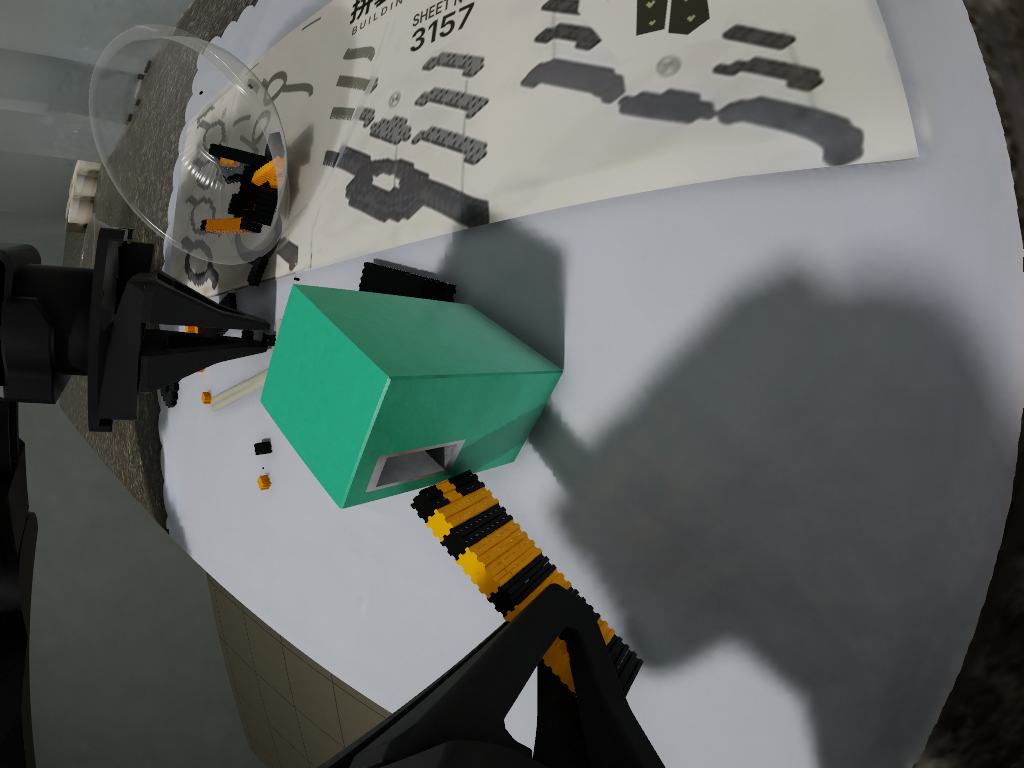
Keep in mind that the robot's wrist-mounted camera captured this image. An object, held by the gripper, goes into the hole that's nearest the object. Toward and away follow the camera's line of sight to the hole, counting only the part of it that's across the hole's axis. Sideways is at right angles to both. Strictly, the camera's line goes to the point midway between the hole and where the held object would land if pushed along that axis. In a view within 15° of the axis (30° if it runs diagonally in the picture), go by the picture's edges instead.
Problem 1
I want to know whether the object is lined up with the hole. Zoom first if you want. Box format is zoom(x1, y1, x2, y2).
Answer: zoom(300, 380, 540, 620)
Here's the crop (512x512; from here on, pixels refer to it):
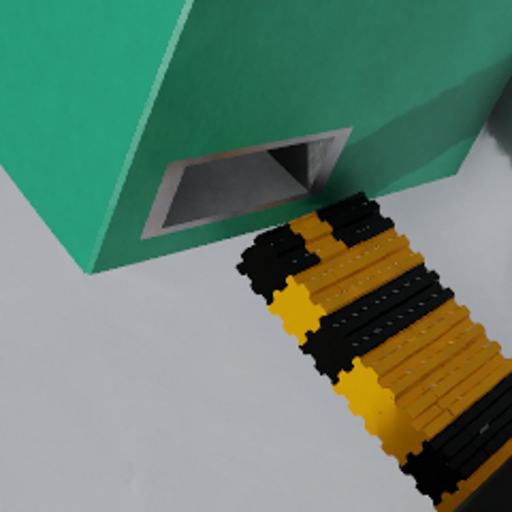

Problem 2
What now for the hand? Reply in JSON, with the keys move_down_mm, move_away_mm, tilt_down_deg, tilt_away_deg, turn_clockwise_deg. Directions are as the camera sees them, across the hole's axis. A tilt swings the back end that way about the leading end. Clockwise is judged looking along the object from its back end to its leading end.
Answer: {"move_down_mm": 0.3, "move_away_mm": -13.5, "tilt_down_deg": -7, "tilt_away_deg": -13, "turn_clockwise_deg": -1}
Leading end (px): (300, 225)
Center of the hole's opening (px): (252, 180)
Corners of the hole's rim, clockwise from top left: (186, 165), (335, 136), (308, 192), (160, 229)
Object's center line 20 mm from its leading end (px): (397, 342)
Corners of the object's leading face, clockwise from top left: (259, 231), (363, 189), (336, 219), (231, 264)
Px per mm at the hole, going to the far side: 4.0
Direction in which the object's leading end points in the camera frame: [-0.65, -0.71, 0.28]
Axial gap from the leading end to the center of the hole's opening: 2 mm
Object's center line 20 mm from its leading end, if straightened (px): (405, 326)
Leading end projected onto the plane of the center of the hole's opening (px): (289, 213)
